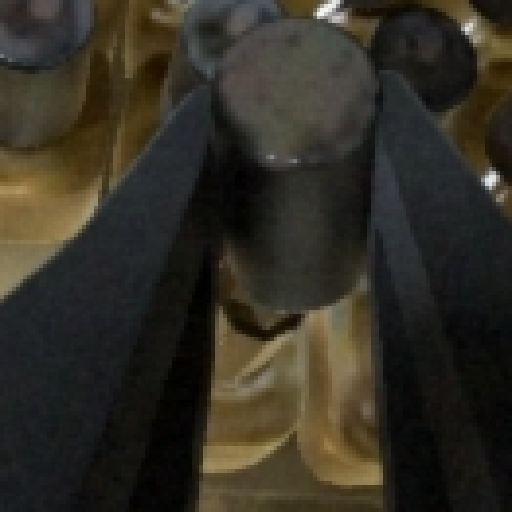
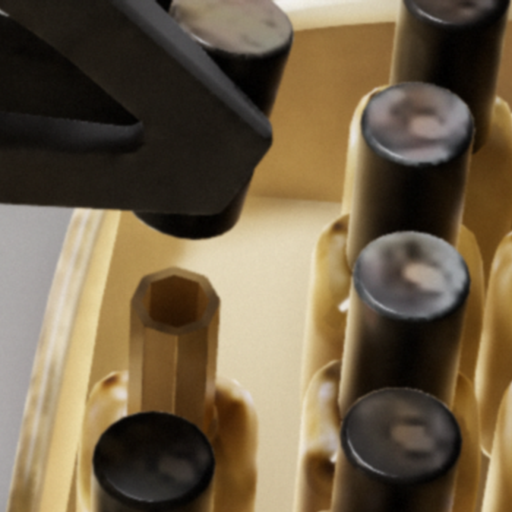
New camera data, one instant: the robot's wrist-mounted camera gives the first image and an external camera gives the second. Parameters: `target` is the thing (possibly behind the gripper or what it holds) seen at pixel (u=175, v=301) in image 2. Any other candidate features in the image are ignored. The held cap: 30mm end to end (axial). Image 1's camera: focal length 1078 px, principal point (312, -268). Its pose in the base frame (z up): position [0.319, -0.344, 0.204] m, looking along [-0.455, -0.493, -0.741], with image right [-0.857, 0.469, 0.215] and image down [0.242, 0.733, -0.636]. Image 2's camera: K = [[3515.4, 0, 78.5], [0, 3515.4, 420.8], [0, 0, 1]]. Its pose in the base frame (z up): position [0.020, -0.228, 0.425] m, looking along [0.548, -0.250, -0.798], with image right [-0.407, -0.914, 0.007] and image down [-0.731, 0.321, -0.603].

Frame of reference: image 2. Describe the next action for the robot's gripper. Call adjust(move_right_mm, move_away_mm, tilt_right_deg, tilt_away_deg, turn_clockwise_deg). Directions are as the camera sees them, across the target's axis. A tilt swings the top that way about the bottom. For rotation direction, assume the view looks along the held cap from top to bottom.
adjust(0.0, 0.1, -11, -12, 0)
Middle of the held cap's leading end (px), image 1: (298, 240)
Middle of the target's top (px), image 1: (263, 287)
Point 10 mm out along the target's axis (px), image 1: (279, 265)
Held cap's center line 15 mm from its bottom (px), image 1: (297, 167)
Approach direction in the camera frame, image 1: [-0.21, 0.64, 0.74]
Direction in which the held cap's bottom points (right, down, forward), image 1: [0.00, 0.78, 0.63]
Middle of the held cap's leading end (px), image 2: (180, 203)
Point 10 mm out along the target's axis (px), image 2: (177, 252)
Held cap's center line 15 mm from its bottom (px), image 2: (206, 111)
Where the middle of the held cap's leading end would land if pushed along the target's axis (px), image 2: (175, 301)
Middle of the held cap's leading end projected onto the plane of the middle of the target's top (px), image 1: (264, 287)
